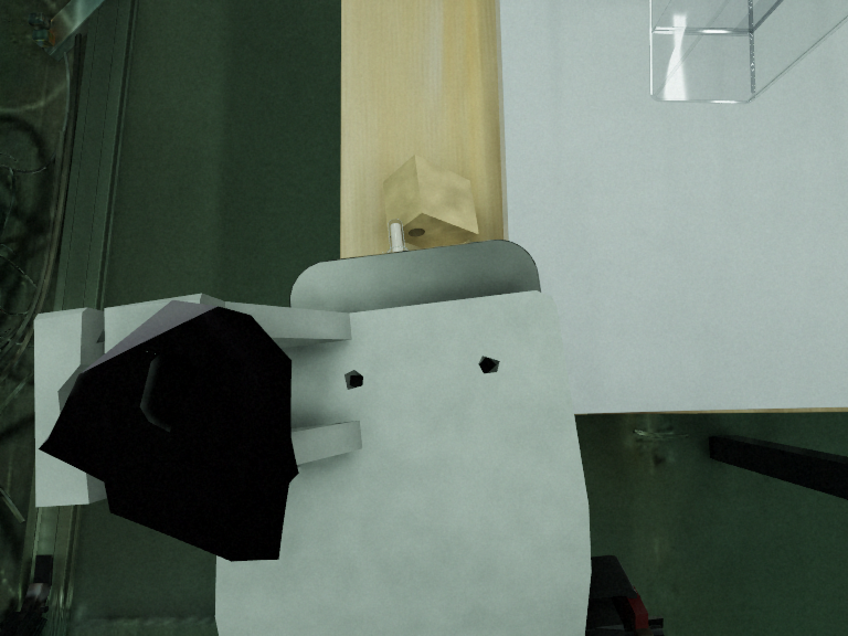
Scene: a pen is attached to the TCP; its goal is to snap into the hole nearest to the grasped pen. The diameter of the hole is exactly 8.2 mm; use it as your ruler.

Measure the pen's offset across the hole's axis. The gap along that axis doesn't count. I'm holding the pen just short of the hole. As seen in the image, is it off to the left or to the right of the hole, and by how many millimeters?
To the left, 10 mm

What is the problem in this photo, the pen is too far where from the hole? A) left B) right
A

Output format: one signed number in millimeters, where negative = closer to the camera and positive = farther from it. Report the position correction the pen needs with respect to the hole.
12

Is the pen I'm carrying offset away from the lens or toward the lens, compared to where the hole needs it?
It's offset toward the lens.
